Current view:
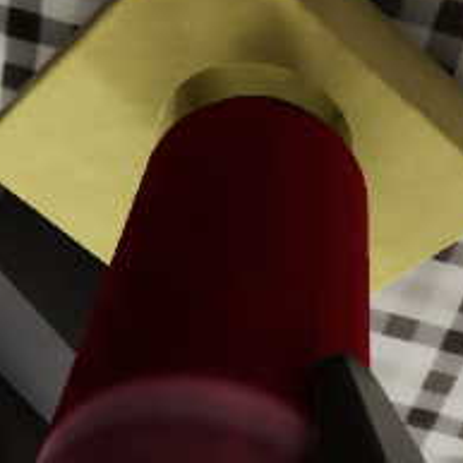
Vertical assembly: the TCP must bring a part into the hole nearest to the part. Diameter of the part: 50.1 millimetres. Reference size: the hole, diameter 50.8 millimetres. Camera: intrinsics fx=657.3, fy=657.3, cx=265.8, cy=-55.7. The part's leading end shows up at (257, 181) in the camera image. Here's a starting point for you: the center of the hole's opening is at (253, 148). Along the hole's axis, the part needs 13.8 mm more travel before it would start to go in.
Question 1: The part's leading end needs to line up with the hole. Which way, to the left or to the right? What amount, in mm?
3 mm left
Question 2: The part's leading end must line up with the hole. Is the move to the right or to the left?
Left
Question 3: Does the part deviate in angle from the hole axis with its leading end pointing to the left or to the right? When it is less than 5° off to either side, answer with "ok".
ok
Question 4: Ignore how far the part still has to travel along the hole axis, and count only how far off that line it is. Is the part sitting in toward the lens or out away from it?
in
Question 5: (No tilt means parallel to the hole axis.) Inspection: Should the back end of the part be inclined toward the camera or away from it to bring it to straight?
The back end should be inclined 8.5° away from the camera.
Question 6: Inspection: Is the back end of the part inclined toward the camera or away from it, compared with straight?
The back end is inclined 8.5° toward the camera.
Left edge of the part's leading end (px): (163, 161)
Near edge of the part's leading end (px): (274, 95)
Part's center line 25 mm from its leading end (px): (244, 254)
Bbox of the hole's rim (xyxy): [155, 62, 354, 226]
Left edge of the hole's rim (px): (155, 128)
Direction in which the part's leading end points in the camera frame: [0.09, -0.22, 0.97]
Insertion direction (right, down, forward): [0.12, -0.36, 0.92]
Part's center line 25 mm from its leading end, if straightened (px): (241, 269)
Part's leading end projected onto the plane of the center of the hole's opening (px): (264, 143)
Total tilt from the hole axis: 8.5°
